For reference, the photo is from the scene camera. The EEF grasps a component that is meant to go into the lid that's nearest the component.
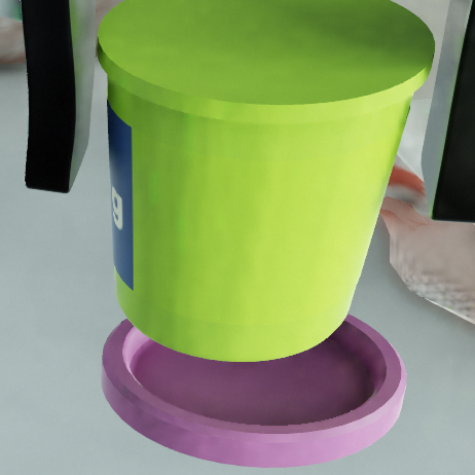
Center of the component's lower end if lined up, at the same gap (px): (258, 288)
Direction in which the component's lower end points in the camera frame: [0.03, 0.82, 0.57]
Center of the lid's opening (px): (252, 355)
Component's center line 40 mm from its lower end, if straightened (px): (248, 63)

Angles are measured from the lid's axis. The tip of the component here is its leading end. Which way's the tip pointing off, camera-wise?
Away from the camera.

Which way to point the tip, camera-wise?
Toward the camera.

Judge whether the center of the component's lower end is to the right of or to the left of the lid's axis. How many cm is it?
Left, 0.43 cm
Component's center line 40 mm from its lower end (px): (248, 74)
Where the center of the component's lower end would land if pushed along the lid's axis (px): (225, 365)

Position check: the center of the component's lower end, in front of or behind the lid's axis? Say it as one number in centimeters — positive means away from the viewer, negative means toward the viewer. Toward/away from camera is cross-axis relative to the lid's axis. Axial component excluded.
-0.38

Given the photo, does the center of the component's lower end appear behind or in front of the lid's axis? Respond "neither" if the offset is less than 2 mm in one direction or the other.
In front
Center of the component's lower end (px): (230, 297)
